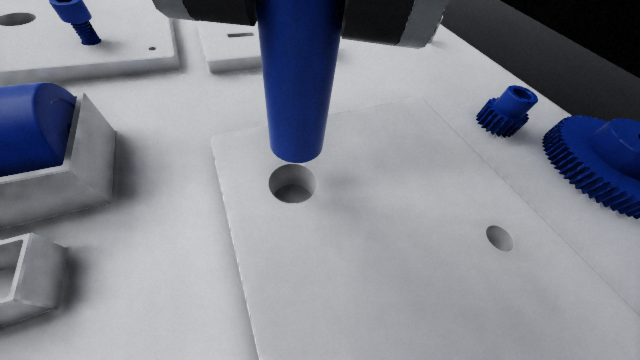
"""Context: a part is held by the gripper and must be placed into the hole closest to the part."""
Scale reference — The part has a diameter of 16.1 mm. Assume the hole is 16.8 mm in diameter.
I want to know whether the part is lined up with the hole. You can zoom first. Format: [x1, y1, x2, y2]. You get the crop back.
[150, 0, 470, 320]
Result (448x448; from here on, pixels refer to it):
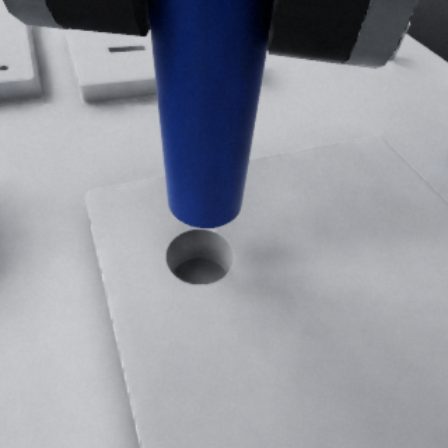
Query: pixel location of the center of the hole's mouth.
[200, 255]
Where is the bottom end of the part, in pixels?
[205, 201]
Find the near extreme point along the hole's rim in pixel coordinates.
[199, 284]
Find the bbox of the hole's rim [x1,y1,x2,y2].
[166, 229, 233, 284]
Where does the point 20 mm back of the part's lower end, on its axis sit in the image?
[207, 119]
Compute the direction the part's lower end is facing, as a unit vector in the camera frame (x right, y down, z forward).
[-0.10, 0.58, 0.81]
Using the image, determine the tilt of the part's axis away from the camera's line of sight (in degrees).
43.9
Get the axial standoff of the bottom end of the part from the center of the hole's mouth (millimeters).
16
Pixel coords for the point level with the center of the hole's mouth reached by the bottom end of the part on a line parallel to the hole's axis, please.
[203, 245]
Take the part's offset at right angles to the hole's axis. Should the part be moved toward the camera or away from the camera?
toward the camera
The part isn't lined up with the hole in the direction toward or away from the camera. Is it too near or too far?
Too far
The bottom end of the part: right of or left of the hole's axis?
Right
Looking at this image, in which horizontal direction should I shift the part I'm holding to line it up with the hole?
To the left.
